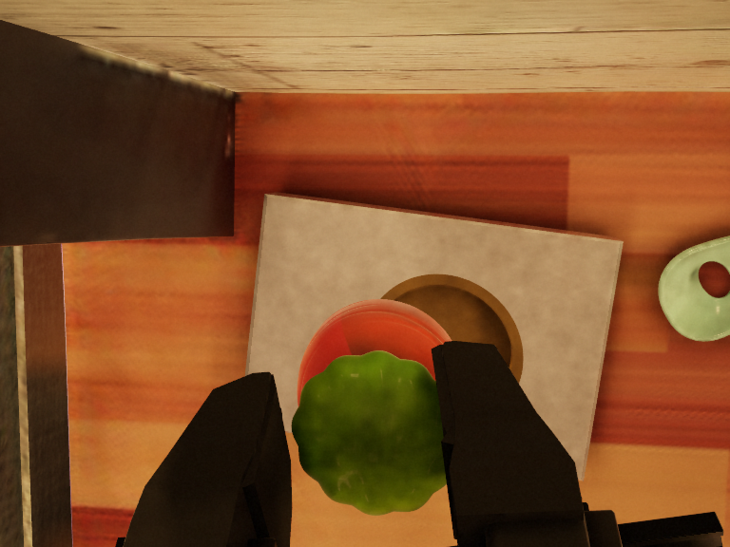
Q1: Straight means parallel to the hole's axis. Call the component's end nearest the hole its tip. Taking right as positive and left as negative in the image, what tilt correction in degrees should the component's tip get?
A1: 5°
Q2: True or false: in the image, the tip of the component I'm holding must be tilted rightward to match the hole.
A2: True
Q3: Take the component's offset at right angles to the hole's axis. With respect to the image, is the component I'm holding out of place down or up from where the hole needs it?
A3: up
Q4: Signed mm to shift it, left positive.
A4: -10.6 mm
